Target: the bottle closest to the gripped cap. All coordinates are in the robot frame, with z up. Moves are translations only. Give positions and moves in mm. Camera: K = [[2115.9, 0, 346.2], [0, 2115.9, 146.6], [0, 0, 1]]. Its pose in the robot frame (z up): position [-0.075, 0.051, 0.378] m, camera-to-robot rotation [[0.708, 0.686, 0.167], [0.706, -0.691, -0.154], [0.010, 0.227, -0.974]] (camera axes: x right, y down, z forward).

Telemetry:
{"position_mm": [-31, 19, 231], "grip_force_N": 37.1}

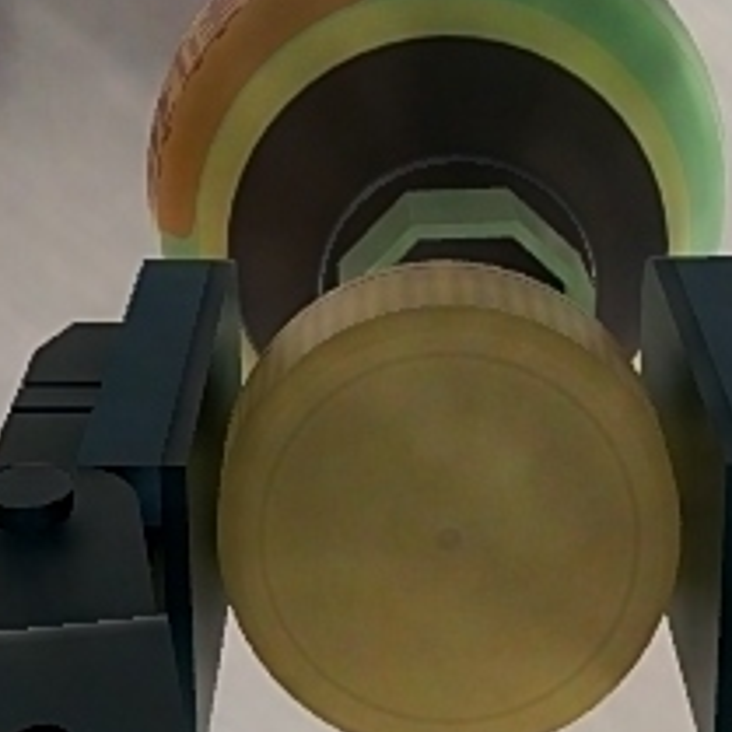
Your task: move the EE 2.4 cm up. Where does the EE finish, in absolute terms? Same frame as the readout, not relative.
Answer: [-31, 19, 255]
